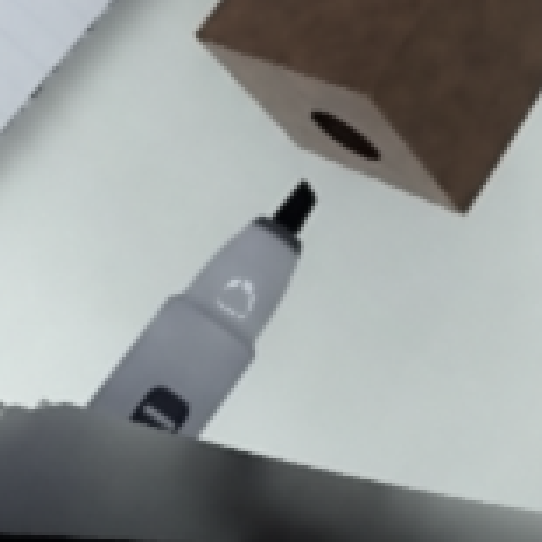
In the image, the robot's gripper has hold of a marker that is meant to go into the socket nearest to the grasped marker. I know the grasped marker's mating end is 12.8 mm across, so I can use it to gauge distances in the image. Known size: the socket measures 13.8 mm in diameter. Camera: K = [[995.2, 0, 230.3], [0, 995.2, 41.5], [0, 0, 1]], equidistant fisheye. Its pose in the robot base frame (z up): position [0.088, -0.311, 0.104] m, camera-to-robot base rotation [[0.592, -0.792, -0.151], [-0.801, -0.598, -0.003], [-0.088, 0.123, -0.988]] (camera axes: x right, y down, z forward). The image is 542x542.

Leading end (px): [311, 188]
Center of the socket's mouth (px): [345, 136]
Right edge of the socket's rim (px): [379, 159]
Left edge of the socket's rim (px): [311, 112]
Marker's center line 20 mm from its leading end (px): [239, 289]
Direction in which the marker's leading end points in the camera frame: [0.58, -0.74, 0.34]
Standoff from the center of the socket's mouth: 11.1 mm
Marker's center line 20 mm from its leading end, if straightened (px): [239, 290]
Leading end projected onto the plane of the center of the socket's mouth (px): [349, 133]
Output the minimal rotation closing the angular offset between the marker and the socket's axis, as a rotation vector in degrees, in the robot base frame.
[0, -5, 1]
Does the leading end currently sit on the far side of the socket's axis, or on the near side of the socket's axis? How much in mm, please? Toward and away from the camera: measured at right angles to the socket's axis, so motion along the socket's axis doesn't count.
Can't tell exactly from this view: somewhere between 6.0 mm to the near side and 4.0 mm to the far side. I'd look again from closer, or from another side.
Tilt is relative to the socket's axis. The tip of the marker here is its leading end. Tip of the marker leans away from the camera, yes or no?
Yes
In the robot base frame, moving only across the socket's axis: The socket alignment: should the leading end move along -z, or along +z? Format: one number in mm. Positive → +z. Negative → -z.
-2.8
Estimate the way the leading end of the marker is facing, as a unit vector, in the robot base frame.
[0.88, -0.02, -0.48]
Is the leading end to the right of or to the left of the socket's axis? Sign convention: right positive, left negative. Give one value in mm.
0.3
